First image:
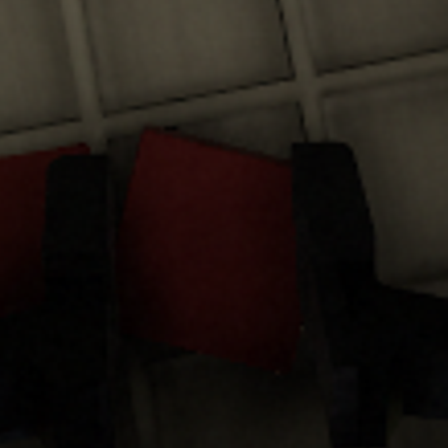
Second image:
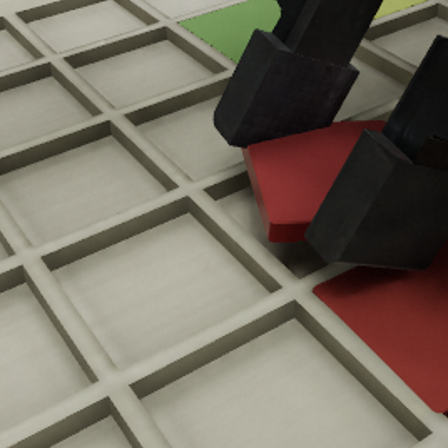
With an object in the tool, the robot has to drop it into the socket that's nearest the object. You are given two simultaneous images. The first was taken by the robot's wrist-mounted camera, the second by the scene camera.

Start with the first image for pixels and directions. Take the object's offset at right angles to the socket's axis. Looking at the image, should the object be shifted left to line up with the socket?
No
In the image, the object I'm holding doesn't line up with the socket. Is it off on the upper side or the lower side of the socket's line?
lower
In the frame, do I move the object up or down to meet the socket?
up
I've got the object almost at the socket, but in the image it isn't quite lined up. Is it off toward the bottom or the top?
bottom
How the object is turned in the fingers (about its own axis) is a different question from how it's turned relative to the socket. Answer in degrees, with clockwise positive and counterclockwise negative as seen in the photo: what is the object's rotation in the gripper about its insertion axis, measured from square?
+17°
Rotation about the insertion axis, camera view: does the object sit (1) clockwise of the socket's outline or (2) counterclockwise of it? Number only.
1
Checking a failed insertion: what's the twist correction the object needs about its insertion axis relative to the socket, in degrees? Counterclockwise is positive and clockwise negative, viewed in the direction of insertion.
25°
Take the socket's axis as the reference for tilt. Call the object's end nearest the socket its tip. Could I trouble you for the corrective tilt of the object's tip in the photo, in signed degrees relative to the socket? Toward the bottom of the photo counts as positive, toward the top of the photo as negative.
+5°
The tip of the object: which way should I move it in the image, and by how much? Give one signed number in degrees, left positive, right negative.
3°
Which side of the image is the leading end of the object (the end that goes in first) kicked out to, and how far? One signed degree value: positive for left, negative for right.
-3°
